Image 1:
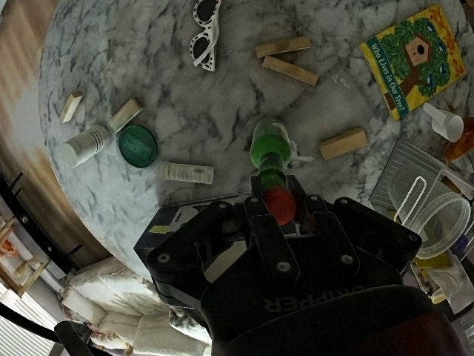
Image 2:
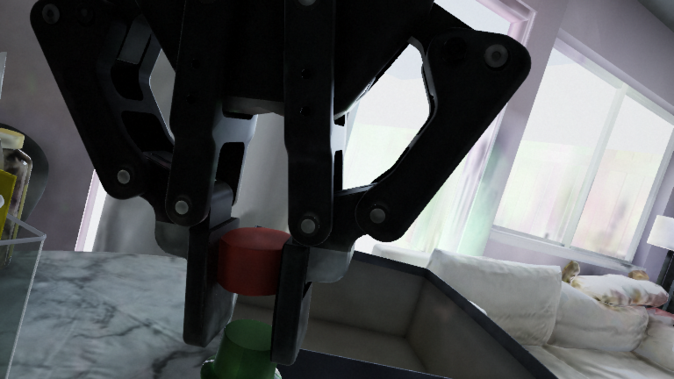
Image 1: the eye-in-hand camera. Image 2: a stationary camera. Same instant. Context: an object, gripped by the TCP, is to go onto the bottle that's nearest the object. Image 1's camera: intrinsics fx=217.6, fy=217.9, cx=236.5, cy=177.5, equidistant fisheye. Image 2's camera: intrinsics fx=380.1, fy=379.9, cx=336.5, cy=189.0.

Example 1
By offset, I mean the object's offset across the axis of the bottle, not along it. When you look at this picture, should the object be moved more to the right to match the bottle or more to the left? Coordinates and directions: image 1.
left
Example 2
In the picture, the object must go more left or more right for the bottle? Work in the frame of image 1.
More left
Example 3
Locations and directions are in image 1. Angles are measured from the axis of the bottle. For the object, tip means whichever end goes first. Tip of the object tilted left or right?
Left
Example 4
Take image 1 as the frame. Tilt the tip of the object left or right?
Right
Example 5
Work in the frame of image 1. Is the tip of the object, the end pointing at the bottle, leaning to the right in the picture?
No
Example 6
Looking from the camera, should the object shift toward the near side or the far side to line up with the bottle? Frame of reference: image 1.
Far side
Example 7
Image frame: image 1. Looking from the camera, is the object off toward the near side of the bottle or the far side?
Near side
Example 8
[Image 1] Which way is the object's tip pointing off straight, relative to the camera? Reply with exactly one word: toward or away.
away
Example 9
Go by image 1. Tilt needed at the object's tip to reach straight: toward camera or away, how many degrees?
Toward, 6°
